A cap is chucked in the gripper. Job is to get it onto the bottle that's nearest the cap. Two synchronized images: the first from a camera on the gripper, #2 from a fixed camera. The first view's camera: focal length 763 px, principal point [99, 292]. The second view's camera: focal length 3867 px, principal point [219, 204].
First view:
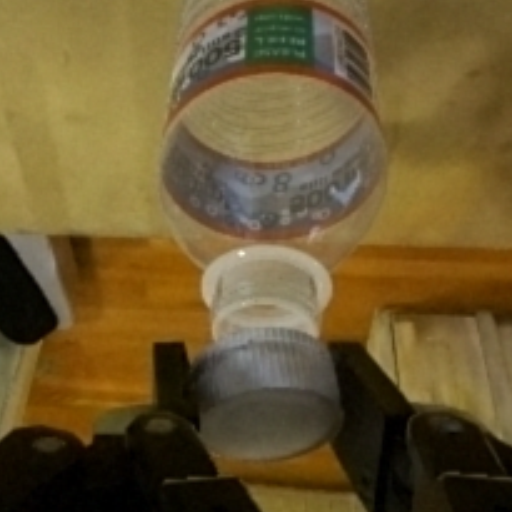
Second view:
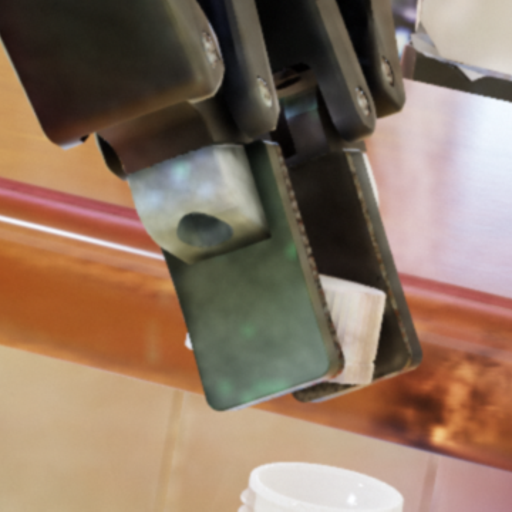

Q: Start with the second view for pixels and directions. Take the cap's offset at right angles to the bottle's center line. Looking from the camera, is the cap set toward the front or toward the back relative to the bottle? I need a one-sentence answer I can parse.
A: It is set toward the back.

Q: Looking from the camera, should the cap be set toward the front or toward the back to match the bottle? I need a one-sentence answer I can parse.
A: It should be set toward the front.

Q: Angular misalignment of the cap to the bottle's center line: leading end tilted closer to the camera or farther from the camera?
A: Closer

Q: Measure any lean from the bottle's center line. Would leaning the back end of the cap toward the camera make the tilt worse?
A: No

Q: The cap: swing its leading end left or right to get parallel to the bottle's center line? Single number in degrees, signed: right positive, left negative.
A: 1

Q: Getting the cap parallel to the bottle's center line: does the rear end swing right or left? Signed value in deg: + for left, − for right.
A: 1
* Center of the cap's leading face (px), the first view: [259, 369]
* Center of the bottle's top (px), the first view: [264, 334]
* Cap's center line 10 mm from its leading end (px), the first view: [265, 409]
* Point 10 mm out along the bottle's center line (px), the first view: [263, 368]
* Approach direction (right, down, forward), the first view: [0.16, -0.76, 0.63]
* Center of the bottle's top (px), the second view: [327, 486]
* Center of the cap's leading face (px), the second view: [277, 364]
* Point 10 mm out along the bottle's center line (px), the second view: [338, 427]
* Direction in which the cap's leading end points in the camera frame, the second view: [-0.20, 0.98, 0.06]
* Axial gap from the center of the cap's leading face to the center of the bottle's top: 18.1 mm
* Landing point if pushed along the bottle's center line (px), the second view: [258, 471]
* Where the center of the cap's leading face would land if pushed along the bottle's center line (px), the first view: [261, 304]
